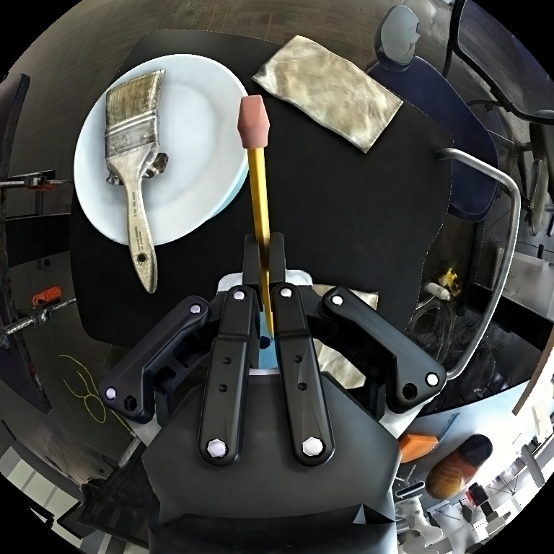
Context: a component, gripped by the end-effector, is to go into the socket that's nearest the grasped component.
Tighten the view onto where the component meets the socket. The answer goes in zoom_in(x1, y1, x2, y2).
zoom_in(230, 290, 330, 390)
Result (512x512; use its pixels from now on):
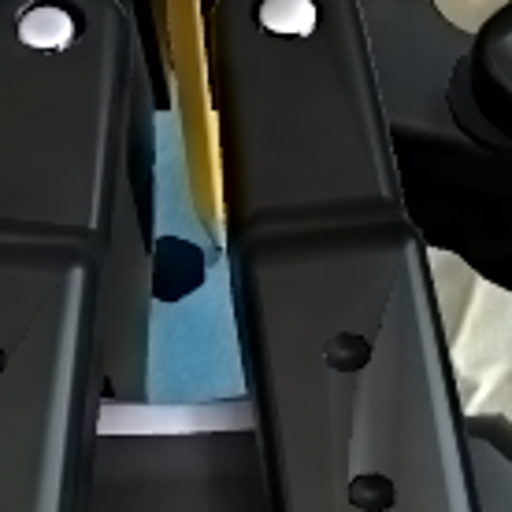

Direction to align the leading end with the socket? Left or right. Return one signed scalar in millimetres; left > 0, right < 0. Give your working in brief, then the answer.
Leading end at (220, 250), socket at (169, 268)
Gap along the axis ≈ 0.4 mm
Pushed straight in, it lands at (220, 252)
Its miss has a component of 54.0 px right
Scale that way ≈ 6.34 px/mm
Offset = 54.0 / 6.34 = 8.5 mm
Answer: +8.5

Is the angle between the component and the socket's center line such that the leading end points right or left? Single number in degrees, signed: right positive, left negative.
-2

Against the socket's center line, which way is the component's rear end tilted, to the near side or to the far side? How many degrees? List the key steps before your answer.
Leading end at (220, 250)
50 mm back along its center line: (198, 35)
If it were straight, that would be at (192, 72)
The difference has a component of 36.5 px to the far side
At about 6.42 px/mm, that's 36.5 / 6.42 = 5.7 mm
Its rear end leans asin(5.7 / 50) = 7° that way, so its leading end points to the near side
Answer: 7° to the far side

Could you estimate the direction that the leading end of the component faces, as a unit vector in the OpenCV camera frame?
[0.04, 0.75, 0.66]
